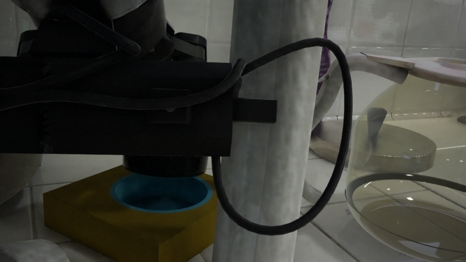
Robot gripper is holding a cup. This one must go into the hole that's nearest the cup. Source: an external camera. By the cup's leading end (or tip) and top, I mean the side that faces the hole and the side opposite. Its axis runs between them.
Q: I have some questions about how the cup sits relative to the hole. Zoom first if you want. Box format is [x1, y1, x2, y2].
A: [90, 82, 270, 262]
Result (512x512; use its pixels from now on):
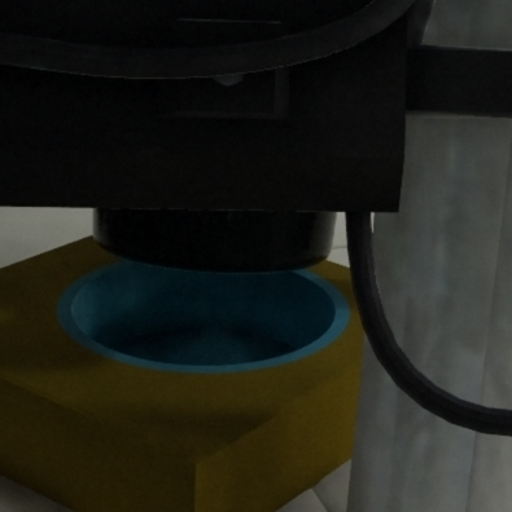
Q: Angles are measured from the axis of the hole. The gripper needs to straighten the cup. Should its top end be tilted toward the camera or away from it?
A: toward
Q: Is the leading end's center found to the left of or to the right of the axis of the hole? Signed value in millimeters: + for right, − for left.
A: 1.8
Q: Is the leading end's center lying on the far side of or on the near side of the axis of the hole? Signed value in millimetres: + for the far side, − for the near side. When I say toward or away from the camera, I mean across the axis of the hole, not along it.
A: 13.4
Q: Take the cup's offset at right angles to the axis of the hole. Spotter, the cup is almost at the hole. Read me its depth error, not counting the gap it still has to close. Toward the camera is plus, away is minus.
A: -13.4 mm
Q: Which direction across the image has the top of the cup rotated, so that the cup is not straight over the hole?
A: Right
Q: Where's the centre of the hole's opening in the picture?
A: (205, 305)
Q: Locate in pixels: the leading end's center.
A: (213, 251)
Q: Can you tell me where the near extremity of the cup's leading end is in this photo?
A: (213, 275)
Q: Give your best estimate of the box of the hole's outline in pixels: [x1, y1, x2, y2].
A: [71, 256, 335, 365]
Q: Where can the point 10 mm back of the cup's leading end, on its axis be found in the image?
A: (215, 217)
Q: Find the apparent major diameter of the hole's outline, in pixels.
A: 264
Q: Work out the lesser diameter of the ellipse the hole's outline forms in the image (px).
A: 108
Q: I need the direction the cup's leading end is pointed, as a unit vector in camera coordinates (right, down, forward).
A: [-0.09, 0.99, 0.10]
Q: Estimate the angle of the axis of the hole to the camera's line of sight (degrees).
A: 65
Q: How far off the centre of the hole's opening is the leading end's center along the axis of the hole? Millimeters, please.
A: 11.7 mm
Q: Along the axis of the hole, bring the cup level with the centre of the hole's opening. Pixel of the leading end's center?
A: (211, 287)
